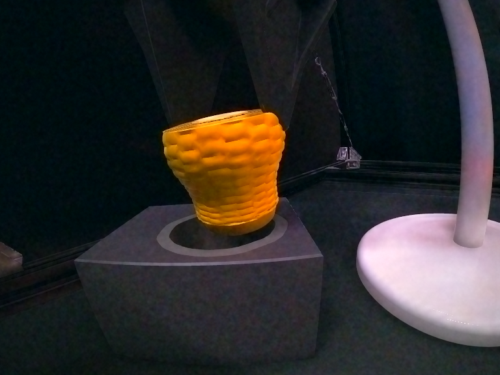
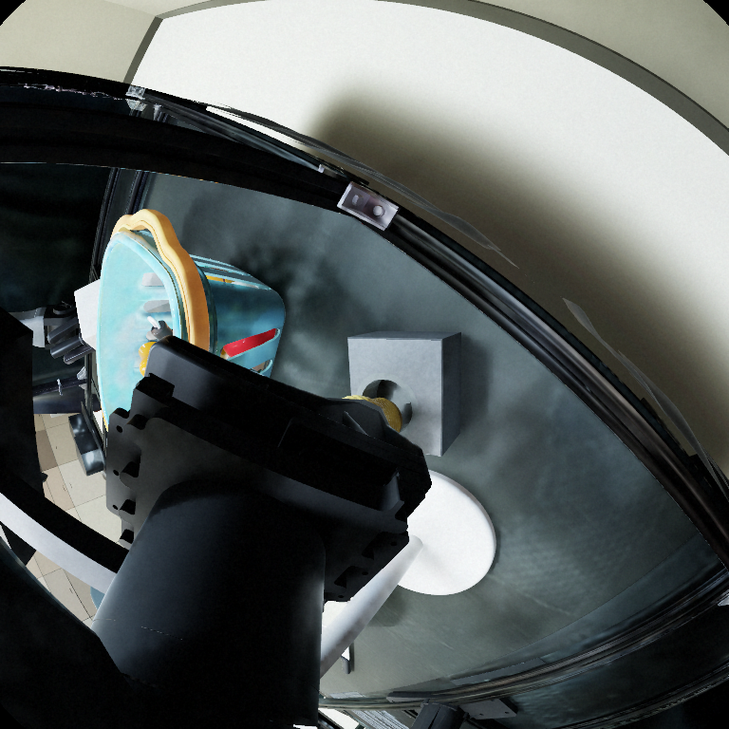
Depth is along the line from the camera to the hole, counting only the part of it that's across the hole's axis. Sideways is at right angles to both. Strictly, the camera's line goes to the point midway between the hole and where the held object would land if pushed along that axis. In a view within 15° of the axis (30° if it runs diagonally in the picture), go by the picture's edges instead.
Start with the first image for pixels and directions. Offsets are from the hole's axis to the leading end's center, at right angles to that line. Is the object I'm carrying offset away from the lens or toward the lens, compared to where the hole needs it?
It's offset away from the lens.
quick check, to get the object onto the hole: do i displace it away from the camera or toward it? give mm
toward the camera, 1.6 mm
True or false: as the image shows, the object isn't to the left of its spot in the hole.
True
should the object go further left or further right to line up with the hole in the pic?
further left
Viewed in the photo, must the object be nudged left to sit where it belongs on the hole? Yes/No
Yes
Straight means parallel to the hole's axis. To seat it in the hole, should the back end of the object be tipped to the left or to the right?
right
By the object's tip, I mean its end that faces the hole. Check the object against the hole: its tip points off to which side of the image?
Right
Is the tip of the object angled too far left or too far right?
Too far right
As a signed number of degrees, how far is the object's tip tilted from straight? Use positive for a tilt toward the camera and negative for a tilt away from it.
-10°
